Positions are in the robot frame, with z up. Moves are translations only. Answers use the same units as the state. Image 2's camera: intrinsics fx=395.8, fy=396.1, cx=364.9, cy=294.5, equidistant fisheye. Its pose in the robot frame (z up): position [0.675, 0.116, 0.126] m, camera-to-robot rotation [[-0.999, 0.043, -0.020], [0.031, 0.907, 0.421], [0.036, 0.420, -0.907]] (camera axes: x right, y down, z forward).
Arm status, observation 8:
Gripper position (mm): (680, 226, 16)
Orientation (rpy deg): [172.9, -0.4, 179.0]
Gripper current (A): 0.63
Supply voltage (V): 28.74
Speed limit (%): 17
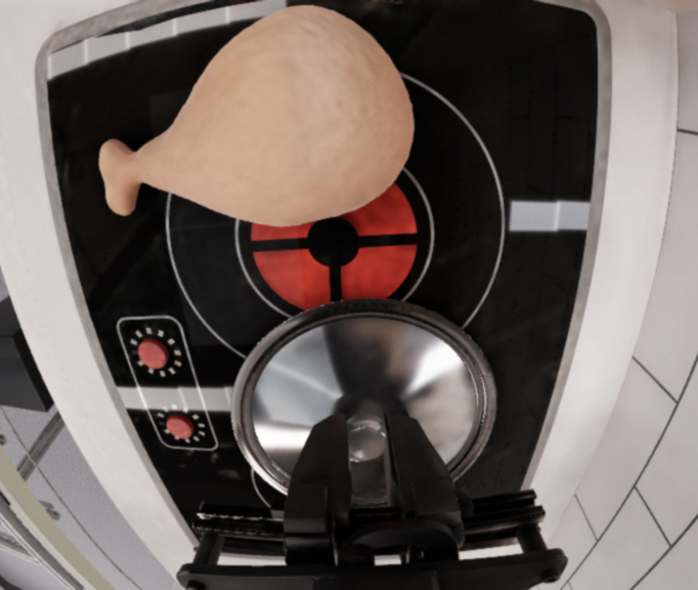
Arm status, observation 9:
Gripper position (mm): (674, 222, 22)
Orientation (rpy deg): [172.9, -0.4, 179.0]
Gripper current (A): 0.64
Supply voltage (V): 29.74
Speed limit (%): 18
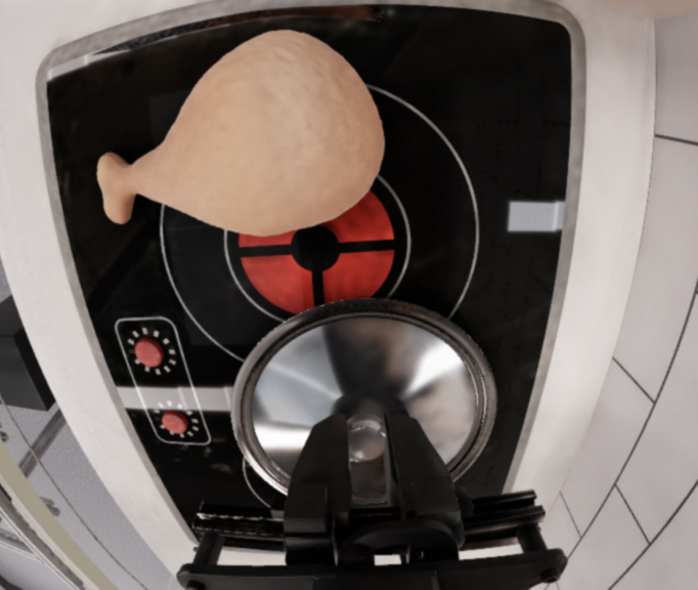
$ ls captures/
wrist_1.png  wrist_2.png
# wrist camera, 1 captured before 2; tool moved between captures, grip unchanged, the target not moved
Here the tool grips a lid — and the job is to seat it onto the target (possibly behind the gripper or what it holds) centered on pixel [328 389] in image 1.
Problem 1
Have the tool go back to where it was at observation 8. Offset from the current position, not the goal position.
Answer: (6, 4, -6)
